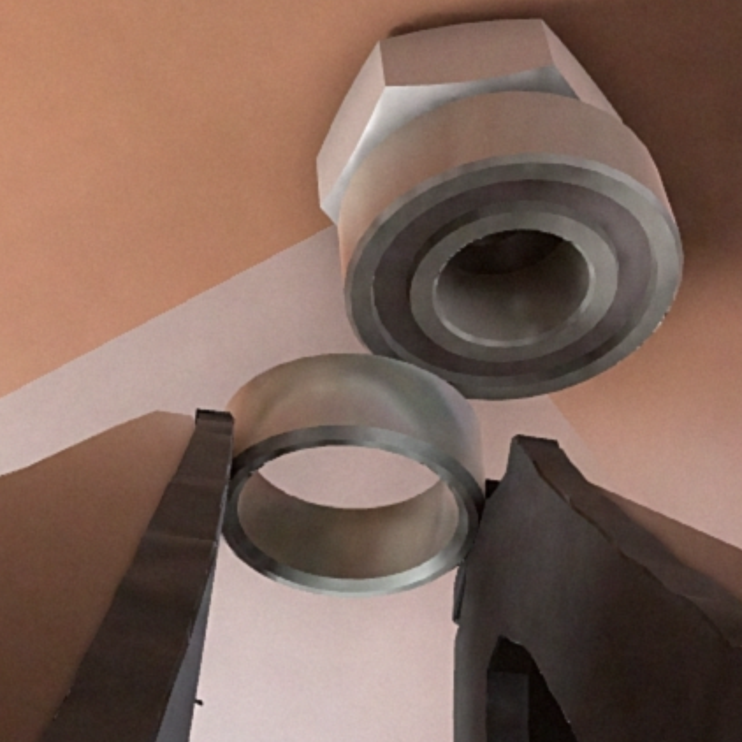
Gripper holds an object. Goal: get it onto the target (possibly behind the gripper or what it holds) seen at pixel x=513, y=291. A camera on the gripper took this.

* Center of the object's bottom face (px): x=350, y=436
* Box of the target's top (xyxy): [344, 159, 685, 406]
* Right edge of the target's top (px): x=687, y=271
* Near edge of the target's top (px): x=504, y=158
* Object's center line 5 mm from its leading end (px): x=348, y=497
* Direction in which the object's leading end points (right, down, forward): [0.07, -0.67, 0.74]
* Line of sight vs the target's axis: 44.2°
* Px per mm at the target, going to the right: 15.9
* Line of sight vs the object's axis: 50.2°
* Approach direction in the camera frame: [-0.01, -0.66, 0.75]
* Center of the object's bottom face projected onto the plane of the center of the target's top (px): x=348, y=403
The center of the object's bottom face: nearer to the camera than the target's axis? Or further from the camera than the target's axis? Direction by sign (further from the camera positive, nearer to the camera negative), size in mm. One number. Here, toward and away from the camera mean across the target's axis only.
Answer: 8.7
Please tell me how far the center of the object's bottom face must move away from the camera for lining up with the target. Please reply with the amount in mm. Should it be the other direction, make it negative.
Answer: -8.7
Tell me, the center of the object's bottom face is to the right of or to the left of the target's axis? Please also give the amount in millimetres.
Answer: Left, 11.6 mm
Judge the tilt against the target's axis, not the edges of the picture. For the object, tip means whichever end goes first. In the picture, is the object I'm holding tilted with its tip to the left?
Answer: No
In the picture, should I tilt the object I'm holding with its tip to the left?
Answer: Yes
